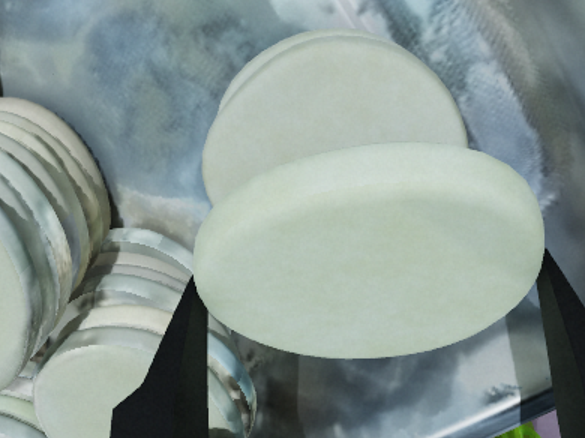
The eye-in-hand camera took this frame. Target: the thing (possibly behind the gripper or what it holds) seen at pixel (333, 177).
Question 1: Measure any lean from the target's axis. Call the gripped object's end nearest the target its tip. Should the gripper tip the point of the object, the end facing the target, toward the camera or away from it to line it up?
Away from it
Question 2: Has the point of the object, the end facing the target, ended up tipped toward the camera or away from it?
Toward the camera
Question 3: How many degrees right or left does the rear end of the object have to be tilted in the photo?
4.2° left.
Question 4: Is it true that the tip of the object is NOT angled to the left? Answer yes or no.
no
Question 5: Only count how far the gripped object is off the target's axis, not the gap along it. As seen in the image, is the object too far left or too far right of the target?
Too far right
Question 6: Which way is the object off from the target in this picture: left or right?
right
